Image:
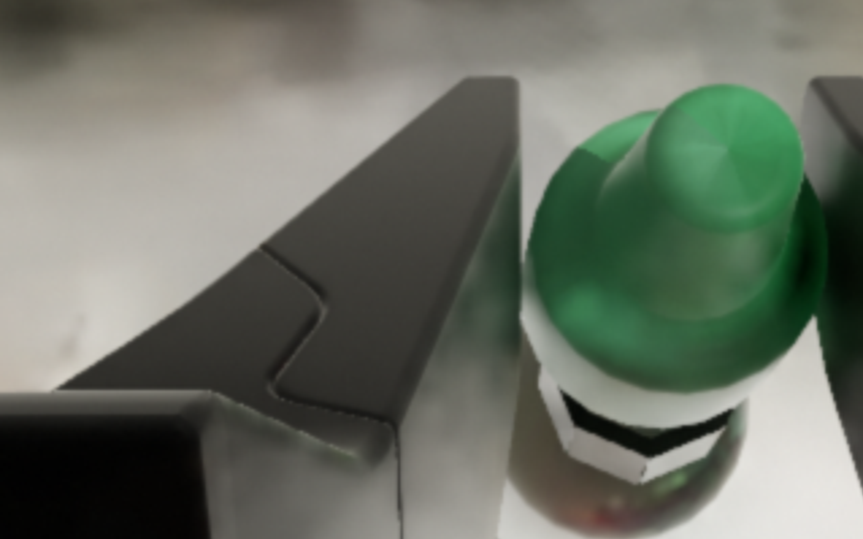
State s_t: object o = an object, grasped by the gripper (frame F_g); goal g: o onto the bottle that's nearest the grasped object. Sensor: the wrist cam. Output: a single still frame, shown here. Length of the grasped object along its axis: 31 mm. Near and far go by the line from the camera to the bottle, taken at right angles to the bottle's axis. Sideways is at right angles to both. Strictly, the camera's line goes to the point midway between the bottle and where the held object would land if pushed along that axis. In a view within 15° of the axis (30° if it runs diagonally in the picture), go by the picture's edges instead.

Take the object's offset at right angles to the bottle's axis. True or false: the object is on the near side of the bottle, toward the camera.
False
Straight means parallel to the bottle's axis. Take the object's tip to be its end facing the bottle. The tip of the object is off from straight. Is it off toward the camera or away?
away
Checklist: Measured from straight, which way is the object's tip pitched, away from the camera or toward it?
The tip is pitched 2° away from the camera.
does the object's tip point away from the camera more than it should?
yes
